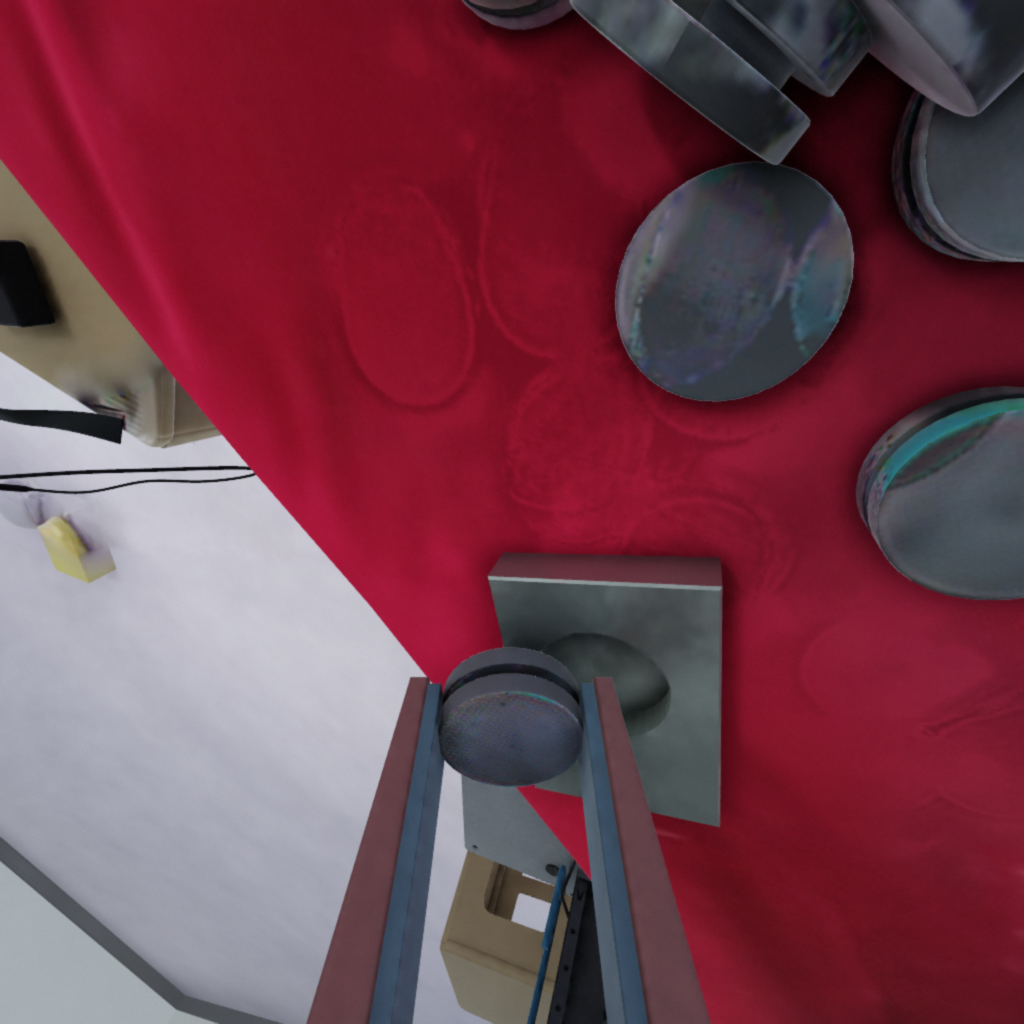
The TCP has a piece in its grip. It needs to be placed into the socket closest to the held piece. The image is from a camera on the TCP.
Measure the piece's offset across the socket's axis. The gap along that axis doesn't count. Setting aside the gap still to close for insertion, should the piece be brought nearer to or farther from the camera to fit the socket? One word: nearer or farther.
nearer
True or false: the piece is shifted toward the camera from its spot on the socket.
False
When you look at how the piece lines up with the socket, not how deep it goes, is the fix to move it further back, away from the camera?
No
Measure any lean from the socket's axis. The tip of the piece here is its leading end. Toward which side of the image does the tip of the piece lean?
Left
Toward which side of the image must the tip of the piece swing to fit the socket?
Right
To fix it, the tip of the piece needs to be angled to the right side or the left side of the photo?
It needs to be angled to the right side.
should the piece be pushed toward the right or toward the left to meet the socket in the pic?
toward the right
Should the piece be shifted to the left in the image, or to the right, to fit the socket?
It should be shifted to the right.
